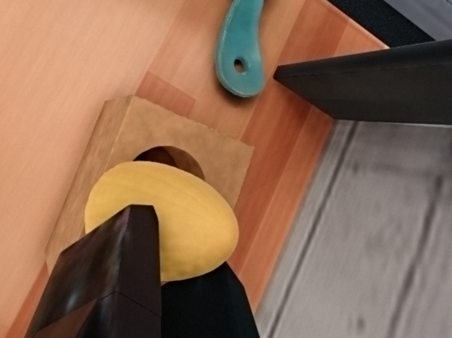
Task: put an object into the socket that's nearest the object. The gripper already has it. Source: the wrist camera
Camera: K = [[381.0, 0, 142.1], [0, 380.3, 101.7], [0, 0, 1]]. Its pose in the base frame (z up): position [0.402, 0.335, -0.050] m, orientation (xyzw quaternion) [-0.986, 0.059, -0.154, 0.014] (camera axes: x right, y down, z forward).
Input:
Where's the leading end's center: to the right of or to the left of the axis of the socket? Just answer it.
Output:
left
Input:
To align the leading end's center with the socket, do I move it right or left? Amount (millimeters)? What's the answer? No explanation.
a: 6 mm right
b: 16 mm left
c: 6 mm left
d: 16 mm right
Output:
d
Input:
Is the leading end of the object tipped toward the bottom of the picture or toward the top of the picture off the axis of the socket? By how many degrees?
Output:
7° down
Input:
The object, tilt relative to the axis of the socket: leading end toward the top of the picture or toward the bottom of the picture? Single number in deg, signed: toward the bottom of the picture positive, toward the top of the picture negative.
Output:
7
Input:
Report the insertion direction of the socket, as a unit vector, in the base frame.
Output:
[0.00, 0.00, -1.00]
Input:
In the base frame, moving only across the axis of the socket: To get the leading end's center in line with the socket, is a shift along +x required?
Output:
yes
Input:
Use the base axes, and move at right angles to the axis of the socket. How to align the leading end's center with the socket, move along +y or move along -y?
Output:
+y
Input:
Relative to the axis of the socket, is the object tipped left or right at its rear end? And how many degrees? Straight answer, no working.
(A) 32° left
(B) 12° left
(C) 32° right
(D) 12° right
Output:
D
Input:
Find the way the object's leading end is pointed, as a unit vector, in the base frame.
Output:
[-0.21, -0.09, -0.97]
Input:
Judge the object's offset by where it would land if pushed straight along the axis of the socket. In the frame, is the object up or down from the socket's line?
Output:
It's down from the line in the frame.
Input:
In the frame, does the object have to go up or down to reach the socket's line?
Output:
It has to go up in the frame.
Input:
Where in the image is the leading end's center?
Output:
(134, 215)
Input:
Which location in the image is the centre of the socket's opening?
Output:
(164, 192)
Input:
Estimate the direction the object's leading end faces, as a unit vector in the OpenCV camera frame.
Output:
[-0.49, 0.16, 0.86]
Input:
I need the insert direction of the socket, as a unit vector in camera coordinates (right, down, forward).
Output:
[-0.30, 0.05, 0.95]
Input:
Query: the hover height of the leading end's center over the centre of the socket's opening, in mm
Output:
17
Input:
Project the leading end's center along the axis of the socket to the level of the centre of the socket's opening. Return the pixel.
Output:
(120, 203)
